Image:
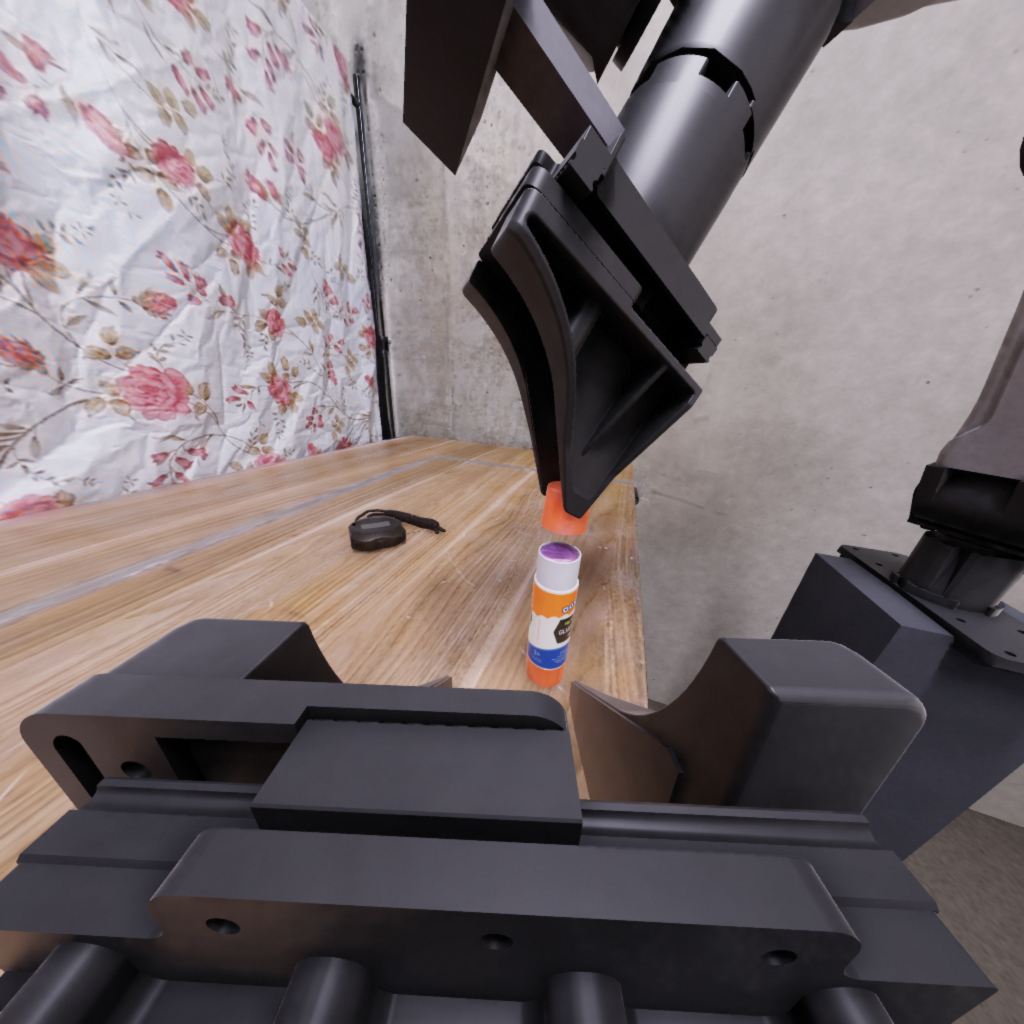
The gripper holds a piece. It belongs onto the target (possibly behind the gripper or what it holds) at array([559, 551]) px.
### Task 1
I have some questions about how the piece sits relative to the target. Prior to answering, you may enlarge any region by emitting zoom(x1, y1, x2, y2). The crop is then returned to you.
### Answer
zoom(500, 470, 600, 570)
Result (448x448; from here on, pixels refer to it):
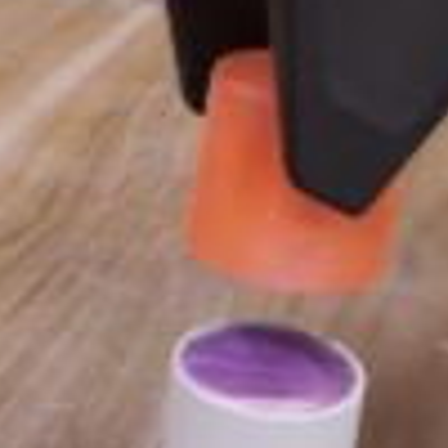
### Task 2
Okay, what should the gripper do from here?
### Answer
Swing the piece's rear end 3° left and 3° closer to the camera, pivoting on its leading end. Shift the piece 13.9 mm closer to the camera. Then slide it straight on.
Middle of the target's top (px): (268, 365)
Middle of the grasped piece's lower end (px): (282, 250)
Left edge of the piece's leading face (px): (183, 232)
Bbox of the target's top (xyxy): [172, 318, 366, 417]
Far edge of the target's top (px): (273, 320)
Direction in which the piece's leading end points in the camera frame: [-0.12, 0.93, 0.35]
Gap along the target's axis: 9.8 mm
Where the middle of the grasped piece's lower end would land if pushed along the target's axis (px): (273, 315)
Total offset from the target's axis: 13.9 mm
